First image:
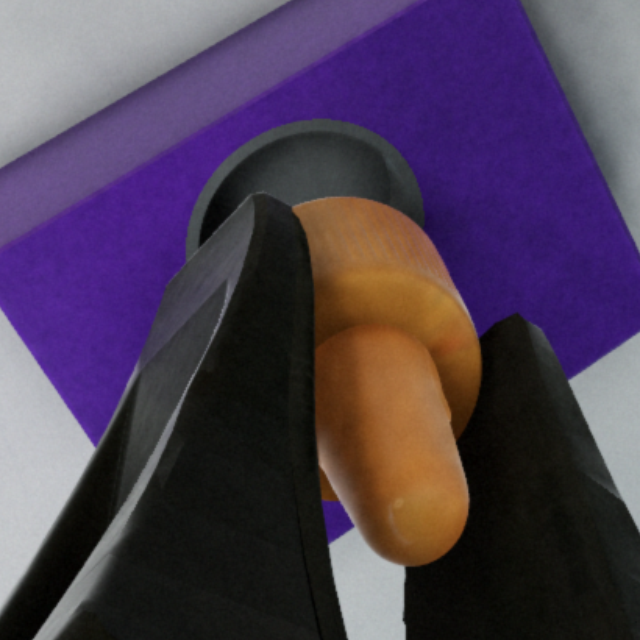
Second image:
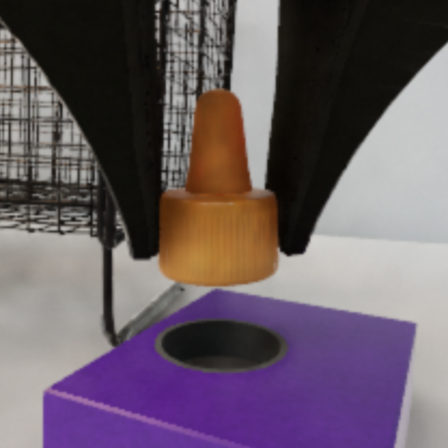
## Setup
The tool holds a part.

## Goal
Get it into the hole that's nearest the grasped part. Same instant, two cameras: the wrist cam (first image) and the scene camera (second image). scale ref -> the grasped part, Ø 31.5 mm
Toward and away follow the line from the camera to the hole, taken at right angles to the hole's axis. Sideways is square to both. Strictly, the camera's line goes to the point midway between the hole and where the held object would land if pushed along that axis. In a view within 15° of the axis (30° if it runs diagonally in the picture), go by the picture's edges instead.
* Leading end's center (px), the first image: (329, 308)
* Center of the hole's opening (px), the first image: (308, 236)
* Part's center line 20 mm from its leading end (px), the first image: (364, 390)
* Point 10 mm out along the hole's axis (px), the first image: (325, 266)
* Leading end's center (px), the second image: (218, 267)
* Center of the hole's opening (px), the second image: (221, 342)
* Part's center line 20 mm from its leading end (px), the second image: (218, 191)
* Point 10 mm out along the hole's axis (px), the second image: (223, 306)
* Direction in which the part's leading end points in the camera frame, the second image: [0.00, 0.99, 0.13]
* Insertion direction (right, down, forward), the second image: [-0.05, 0.99, 0.09]
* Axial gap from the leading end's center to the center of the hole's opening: 20.9 mm
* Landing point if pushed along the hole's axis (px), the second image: (215, 344)
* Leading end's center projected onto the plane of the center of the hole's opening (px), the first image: (293, 240)

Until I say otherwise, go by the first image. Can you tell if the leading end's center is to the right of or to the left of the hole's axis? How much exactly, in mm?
Left, 2.2 mm

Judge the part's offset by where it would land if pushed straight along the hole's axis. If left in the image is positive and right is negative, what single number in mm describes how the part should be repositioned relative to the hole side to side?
-2.2 mm

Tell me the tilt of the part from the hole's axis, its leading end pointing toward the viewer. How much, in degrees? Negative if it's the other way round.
-1.5

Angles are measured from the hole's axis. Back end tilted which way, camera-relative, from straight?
Toward the camera.

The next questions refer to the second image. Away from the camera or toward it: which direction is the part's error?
Toward the camera.

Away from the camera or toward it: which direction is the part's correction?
Away from the camera.
